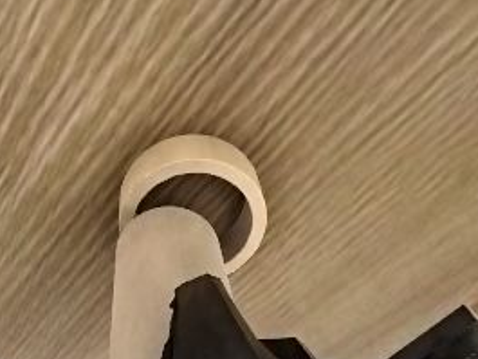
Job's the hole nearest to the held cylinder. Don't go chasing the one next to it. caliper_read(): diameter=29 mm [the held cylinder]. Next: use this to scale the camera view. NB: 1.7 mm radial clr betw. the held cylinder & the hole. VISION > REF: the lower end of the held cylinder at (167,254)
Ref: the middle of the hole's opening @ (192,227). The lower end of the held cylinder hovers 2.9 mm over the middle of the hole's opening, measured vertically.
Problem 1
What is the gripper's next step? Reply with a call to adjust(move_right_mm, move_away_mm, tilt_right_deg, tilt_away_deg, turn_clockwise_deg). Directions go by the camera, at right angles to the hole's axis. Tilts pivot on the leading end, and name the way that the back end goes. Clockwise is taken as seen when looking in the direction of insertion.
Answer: adjust(7.5, -6.2, -1, 7, 0)
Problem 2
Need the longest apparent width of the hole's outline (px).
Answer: 119 px
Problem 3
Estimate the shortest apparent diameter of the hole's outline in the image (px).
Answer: 99 px
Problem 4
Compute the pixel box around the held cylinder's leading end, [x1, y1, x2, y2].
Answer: [116, 205, 219, 297]
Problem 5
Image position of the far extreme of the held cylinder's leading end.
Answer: (172,297)
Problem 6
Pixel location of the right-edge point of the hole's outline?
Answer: (252,221)
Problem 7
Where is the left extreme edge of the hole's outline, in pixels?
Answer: (133,232)
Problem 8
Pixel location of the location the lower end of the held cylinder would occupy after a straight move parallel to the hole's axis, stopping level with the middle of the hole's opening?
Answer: (167,248)
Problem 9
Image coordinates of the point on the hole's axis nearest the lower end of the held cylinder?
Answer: (193,233)
